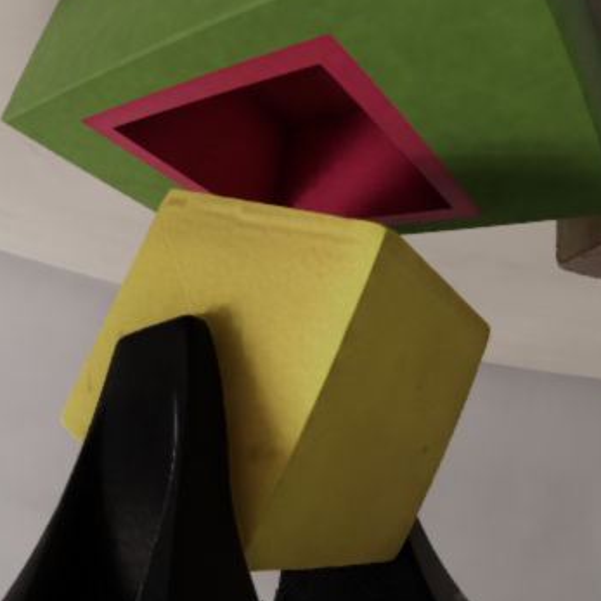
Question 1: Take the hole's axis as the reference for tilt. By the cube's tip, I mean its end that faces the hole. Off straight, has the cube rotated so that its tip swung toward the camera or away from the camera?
Toward the camera

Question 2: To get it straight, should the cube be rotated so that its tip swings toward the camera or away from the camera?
Away from the camera

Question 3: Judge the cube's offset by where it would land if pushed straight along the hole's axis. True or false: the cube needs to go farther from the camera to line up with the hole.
False

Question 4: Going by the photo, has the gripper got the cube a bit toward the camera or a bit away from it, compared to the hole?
A bit away from the camera, 4.1 mm.

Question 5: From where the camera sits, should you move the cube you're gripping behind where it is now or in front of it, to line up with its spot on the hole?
In front

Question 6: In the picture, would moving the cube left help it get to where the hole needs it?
Yes

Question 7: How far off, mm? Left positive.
-16.0 mm

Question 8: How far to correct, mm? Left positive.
16.0 mm

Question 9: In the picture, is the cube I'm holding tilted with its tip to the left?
No
